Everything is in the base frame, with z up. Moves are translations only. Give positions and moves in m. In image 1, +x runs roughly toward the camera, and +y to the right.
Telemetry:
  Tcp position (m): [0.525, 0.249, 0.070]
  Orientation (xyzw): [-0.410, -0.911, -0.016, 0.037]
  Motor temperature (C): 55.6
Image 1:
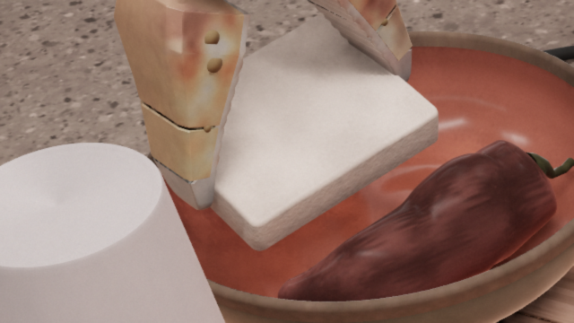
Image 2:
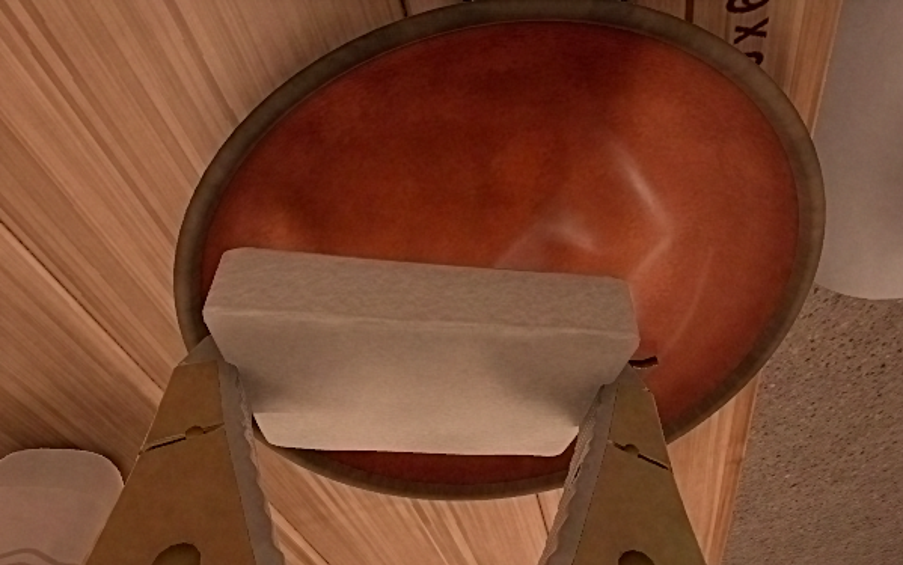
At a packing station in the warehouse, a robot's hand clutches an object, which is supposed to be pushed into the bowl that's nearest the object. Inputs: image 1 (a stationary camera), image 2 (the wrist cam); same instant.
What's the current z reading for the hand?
0.070 m
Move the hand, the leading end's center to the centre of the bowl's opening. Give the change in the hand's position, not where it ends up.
[-0.011, 0.031, -0.016]
